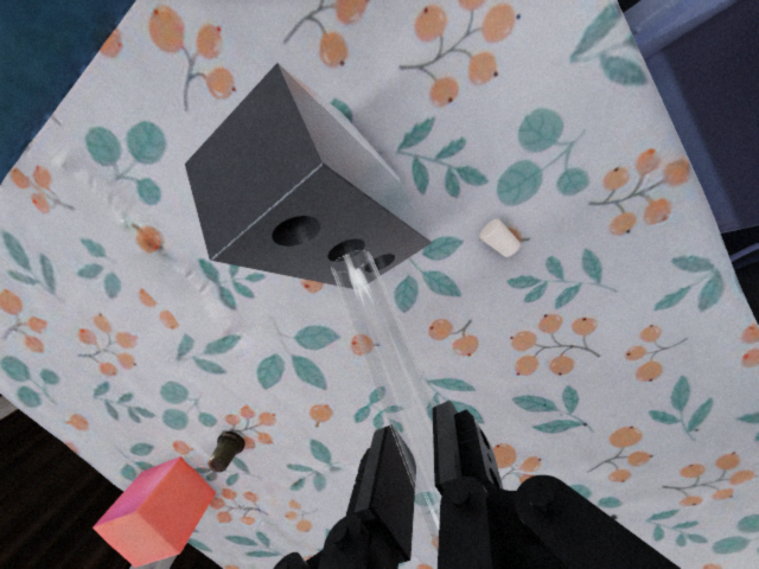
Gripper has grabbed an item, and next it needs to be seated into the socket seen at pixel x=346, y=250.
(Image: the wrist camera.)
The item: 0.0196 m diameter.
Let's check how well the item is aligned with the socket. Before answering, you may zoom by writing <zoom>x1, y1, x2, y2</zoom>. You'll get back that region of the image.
<zoom>200, 130, 460, 390</zoom>
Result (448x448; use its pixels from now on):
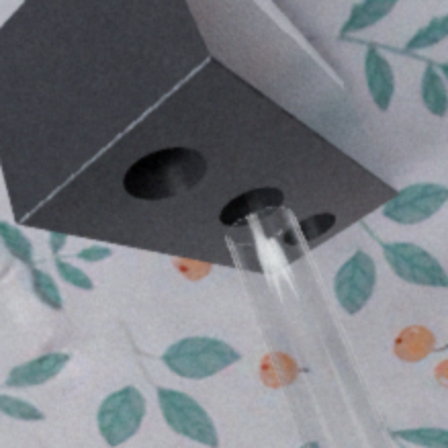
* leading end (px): x=260, y=226
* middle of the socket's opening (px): x=252, y=207
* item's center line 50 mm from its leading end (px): x=330, y=402
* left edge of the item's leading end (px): x=226, y=240
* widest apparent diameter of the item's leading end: 72 px
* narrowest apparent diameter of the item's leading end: 31 px
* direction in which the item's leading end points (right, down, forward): [-0.37, -0.87, 0.33]
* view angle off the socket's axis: 63 deg
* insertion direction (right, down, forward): [-0.39, -0.86, 0.33]
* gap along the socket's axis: 13.2 mm
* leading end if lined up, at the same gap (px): x=268, y=244
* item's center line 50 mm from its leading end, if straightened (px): x=335, y=400
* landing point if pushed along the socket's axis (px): x=242, y=187
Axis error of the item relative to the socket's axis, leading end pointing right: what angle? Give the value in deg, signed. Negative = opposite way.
1
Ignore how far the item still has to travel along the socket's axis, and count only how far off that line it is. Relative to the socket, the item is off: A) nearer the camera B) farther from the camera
A
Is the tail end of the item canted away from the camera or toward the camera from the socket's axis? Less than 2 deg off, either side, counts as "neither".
neither
